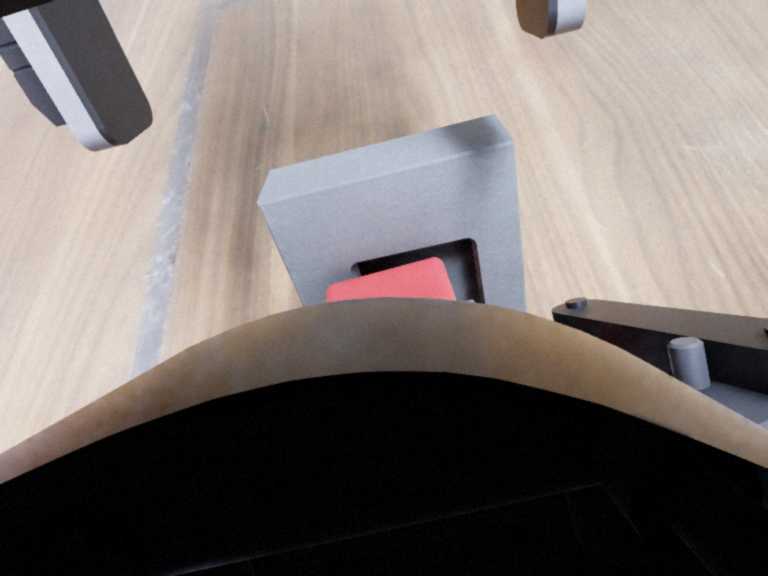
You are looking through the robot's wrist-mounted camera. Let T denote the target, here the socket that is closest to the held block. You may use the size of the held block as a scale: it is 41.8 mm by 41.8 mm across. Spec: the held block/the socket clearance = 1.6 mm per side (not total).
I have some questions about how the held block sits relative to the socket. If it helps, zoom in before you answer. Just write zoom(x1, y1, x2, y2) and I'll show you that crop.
zoom(230, 110, 570, 450)
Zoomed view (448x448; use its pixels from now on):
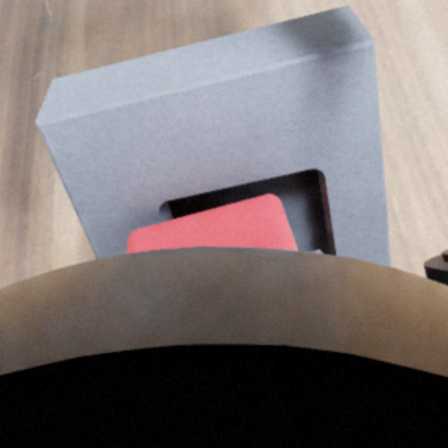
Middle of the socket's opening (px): (254, 250)
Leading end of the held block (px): (219, 266)
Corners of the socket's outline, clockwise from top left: (155, 203), (323, 166), (341, 292), (196, 320)
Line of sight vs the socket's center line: 38.7 degrees
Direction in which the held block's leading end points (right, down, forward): [-0.08, -0.57, 0.81]
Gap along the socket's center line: 2.7 mm
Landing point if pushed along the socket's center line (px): (218, 260)
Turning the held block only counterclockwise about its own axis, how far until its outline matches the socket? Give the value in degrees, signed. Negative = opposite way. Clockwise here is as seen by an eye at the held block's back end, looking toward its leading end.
-1.2
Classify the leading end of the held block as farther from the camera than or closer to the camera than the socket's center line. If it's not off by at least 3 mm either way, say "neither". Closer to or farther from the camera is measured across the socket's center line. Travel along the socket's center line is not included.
neither
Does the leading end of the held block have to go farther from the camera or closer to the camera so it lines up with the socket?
Closer
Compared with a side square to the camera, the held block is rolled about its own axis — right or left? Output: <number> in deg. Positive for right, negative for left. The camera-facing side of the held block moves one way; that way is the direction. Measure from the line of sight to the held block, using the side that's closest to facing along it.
-6.6
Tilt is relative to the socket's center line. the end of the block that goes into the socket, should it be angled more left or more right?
right
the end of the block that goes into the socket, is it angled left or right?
left
